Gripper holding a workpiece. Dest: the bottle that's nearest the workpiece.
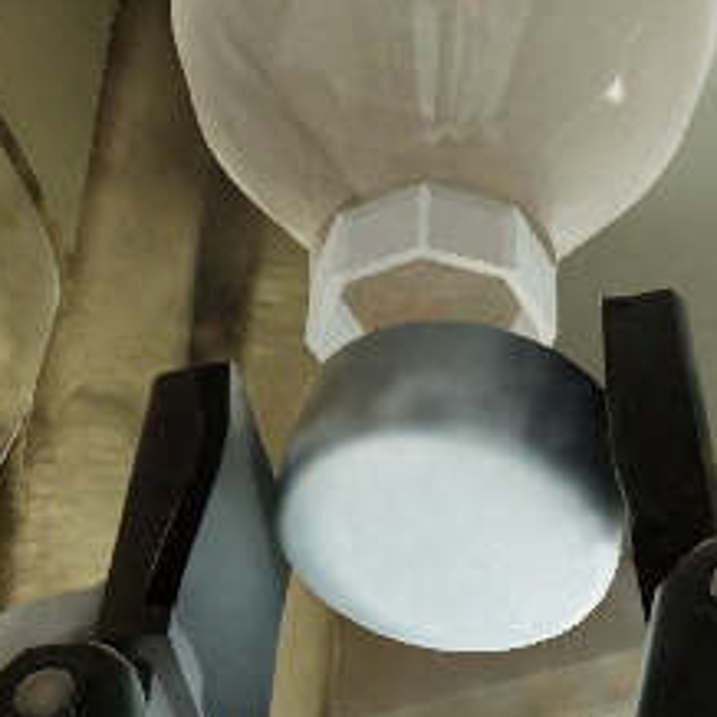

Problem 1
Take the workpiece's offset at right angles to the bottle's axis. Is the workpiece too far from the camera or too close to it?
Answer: Too close to the camera, by 7.2 mm.

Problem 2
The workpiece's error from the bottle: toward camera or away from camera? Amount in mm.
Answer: Toward camera, 7.2 mm.

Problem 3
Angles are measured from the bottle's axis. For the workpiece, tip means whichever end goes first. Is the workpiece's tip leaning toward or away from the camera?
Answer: It's leaning away from the camera.

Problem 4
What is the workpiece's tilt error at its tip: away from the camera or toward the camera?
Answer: The tip is off by 2° away from the camera.

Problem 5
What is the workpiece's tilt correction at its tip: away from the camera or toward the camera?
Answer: The tip needs 2° toward the camera.

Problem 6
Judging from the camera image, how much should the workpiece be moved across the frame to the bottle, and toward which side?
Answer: 3.5 mm toward the left

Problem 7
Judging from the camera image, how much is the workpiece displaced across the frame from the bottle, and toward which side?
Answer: 3.5 mm toward the right

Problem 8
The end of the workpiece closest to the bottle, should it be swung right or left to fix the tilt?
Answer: It should be swung left.

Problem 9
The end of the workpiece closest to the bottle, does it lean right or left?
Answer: It leans right.
